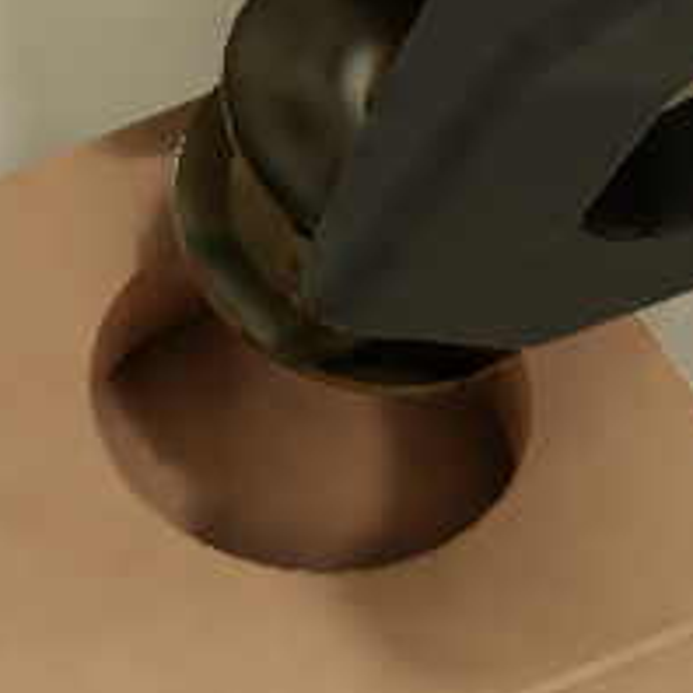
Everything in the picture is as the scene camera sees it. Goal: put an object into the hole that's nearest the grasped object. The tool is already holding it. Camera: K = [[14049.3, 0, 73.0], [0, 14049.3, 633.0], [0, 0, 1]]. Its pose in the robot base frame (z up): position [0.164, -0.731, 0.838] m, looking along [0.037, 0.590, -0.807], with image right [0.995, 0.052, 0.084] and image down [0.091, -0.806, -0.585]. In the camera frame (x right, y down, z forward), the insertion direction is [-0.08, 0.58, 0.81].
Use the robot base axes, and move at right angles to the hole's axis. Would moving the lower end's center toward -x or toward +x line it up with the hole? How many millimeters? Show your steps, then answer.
Move to the right ≈ -1.5 mm, along [1.00, -0.09, 0.00]
Move away from the viewer ≈ -4.2 mm, along [0.09, 1.00, 0.00]
x: -1.5 × 1.0 + -4.2 × 0.09 = -1.9 mm
Answer: 1.9 mm -x

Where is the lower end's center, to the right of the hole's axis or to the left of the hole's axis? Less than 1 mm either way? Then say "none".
Right

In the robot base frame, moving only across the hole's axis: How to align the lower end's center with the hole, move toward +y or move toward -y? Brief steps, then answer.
Move to the right ≈ -1.5 mm, along [1.00, -0.09, 0.00]
Move away from the viewer ≈ -4.2 mm, along [0.09, 1.00, 0.00]
y: -1.5 × -0.09 + -4.2 × 1.0 = -4.1 mm
Answer: -y

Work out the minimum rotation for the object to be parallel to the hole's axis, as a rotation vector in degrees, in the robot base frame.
[-5, -8, 0]

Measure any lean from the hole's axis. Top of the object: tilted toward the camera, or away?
Toward

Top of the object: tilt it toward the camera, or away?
Away

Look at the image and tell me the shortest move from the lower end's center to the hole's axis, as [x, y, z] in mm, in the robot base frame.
[-1.8, -4.1, 0.0]

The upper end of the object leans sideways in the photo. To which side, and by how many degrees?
Right, 9°

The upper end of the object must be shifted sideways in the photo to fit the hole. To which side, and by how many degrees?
Left, 9°

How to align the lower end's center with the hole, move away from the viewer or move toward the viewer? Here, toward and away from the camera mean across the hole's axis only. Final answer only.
Toward

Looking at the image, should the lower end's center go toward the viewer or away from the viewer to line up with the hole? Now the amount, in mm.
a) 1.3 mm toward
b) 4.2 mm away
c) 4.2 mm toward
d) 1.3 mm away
c

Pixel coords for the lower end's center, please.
(368, 220)

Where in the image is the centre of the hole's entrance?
(310, 392)

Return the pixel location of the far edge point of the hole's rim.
(339, 218)

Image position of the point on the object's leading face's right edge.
(564, 269)

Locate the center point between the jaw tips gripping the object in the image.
(351, 131)

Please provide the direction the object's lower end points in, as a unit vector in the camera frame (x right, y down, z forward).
[-0.22, 0.49, 0.84]

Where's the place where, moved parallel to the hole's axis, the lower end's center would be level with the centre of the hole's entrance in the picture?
(350, 331)

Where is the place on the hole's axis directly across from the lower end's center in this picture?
(328, 281)
